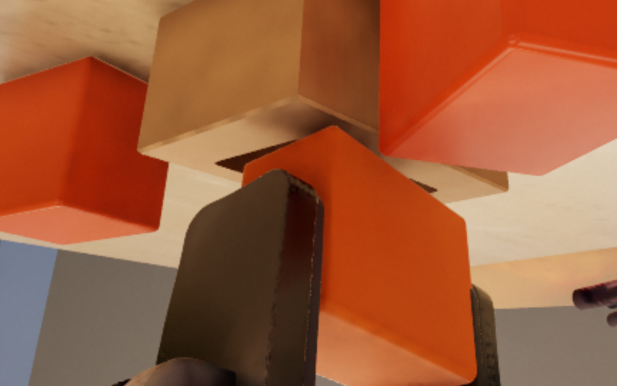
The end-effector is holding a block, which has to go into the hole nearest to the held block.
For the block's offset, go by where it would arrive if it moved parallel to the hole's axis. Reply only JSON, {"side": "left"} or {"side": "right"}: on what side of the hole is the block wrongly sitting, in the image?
{"side": "right"}
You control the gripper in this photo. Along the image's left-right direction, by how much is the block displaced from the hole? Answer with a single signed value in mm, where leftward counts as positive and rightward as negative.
-5.3 mm
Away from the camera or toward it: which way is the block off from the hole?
toward
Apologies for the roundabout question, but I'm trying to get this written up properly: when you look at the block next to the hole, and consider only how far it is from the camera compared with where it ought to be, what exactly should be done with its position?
Move it farther from the camera
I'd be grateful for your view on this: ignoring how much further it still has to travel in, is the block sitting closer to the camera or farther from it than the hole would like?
closer
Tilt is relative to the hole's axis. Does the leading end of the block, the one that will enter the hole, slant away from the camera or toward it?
away
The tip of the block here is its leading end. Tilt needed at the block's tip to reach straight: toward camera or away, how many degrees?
Toward, 15°
